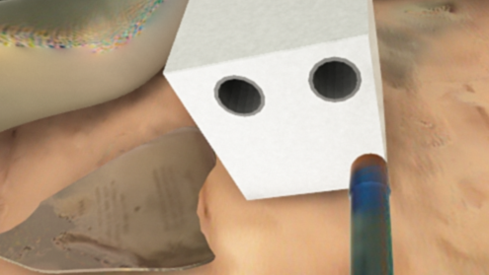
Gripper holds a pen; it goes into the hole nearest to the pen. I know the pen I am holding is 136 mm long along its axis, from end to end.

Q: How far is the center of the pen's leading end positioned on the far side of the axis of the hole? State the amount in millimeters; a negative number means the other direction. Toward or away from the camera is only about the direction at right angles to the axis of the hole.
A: -3.1

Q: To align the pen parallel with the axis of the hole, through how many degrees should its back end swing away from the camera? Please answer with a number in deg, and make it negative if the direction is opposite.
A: 0

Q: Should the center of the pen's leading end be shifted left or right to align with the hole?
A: Left

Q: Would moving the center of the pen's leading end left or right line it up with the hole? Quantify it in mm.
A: Left, 8.1 mm

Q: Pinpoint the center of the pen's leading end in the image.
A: (369, 162)

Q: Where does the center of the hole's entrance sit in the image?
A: (334, 80)

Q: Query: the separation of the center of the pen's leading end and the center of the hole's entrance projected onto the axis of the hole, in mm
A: 31.4 mm

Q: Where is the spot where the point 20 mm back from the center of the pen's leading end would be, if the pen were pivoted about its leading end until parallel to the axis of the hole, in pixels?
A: (372, 241)

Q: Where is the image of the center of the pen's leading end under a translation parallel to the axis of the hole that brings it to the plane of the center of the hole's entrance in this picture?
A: (365, 69)

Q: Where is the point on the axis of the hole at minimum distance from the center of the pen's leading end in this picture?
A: (332, 172)
